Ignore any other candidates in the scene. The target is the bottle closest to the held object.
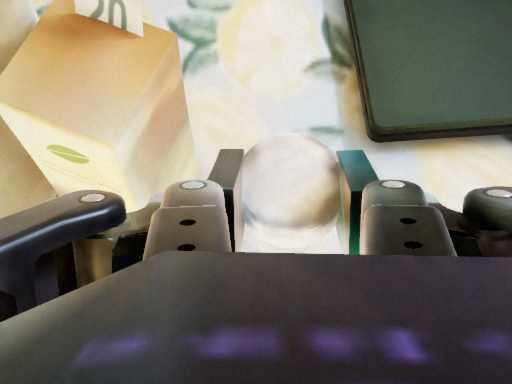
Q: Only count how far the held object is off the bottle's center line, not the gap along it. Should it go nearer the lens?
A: Yes
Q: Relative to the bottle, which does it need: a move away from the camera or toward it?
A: toward
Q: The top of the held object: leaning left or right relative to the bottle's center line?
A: Left
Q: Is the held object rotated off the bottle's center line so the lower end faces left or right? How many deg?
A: 2 degrees right
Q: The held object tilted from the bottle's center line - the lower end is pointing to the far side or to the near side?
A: Far side
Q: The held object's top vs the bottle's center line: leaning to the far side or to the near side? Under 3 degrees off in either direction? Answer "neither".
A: Near side
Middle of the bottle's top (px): (295, 221)
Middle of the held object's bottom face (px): (290, 200)
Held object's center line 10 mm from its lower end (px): (290, 186)
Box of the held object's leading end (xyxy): [238, 153, 341, 249]
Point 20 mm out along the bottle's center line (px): (301, 190)
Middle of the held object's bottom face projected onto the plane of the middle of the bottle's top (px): (289, 204)
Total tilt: 5 degrees
